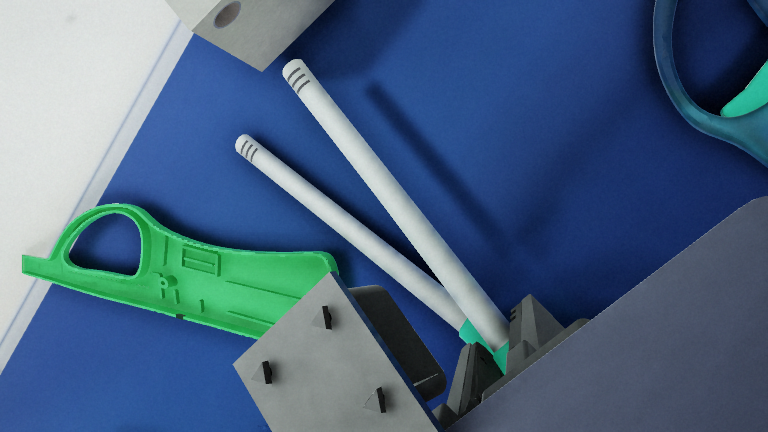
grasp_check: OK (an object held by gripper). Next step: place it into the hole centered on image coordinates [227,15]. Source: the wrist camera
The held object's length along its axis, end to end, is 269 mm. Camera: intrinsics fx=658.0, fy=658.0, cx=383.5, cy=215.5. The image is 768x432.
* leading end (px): (290, 65)
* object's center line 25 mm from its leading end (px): (337, 122)
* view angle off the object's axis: 63 degrees
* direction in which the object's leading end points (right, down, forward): [-0.62, -0.76, 0.21]
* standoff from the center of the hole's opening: 1.54 cm
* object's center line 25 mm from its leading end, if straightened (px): (338, 122)
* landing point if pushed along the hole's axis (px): (261, 31)
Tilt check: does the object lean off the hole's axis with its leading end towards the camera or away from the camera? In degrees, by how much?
1 degree away
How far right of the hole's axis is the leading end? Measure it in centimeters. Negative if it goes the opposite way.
0.47
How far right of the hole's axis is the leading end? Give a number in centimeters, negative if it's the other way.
0.47
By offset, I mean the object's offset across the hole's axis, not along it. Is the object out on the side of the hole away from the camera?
Yes
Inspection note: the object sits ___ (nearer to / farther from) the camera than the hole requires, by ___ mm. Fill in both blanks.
Farther from, 19.8 mm
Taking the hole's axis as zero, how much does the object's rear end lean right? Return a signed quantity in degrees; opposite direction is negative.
-1
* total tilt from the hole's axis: 1 degree
